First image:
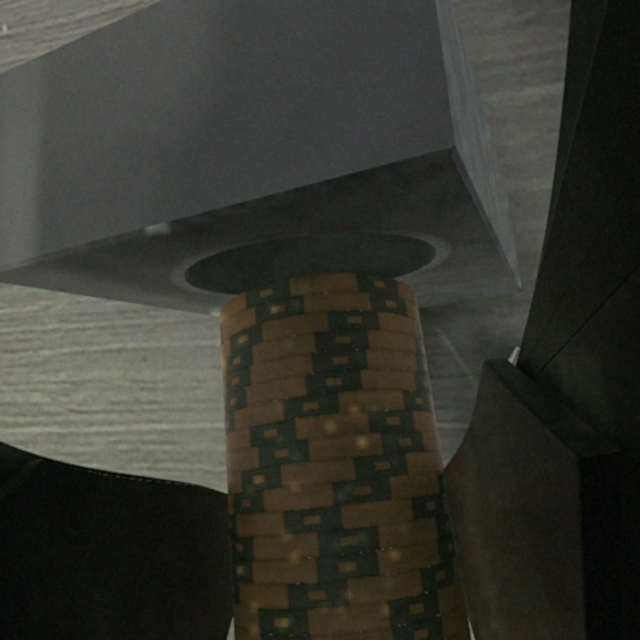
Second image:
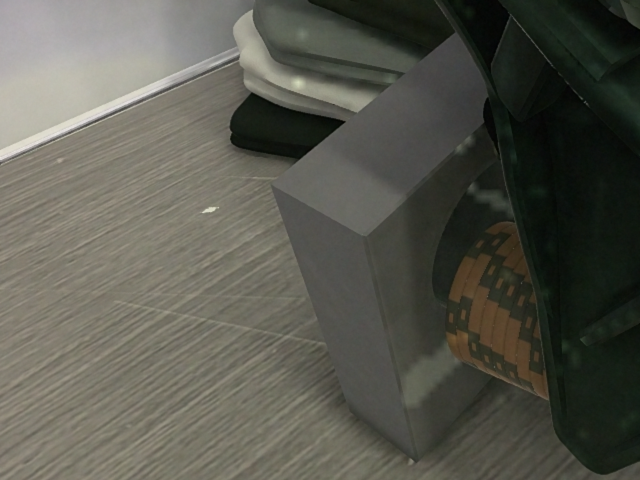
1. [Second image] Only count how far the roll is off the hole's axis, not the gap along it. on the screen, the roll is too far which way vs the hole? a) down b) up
a

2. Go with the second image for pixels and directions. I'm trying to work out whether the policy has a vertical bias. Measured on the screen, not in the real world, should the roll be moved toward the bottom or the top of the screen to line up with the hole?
Top

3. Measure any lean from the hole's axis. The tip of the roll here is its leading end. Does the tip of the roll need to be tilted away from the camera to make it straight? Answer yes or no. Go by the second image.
no

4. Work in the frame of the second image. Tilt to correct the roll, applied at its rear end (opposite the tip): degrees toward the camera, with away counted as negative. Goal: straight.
-5°

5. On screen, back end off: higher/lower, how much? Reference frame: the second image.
Higher, 8°

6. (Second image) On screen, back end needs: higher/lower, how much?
Lower, 8°

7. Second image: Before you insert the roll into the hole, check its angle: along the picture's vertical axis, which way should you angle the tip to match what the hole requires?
Up

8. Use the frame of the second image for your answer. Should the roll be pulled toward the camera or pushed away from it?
pulled

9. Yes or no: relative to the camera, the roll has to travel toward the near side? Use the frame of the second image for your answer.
Yes
